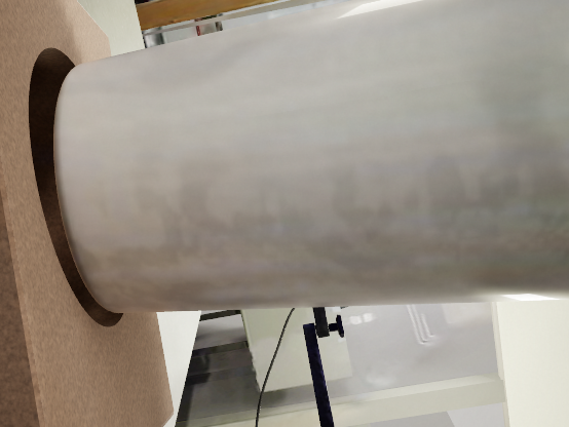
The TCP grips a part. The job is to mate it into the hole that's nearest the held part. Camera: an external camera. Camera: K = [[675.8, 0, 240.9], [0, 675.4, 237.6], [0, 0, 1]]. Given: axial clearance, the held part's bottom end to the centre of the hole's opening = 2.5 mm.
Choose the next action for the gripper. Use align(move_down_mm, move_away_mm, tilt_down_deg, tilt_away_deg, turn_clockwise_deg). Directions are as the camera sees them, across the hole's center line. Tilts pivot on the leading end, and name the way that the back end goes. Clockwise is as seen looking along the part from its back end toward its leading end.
align(-1.0, -0.6, -4, 2, 0)
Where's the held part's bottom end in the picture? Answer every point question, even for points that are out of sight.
(98, 190)
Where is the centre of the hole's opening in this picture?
(88, 189)
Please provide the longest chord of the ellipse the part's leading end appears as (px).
248
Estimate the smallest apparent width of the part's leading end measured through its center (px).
76
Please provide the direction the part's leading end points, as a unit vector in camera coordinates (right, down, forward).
[-0.99, 0.12, 0.11]
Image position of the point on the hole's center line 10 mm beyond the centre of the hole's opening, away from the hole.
(125, 181)
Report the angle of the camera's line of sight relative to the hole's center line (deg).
74
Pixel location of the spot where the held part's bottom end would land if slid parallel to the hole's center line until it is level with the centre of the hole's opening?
(89, 192)
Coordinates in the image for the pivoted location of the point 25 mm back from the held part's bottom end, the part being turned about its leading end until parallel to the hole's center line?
(190, 172)
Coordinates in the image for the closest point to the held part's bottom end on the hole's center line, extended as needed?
(97, 187)
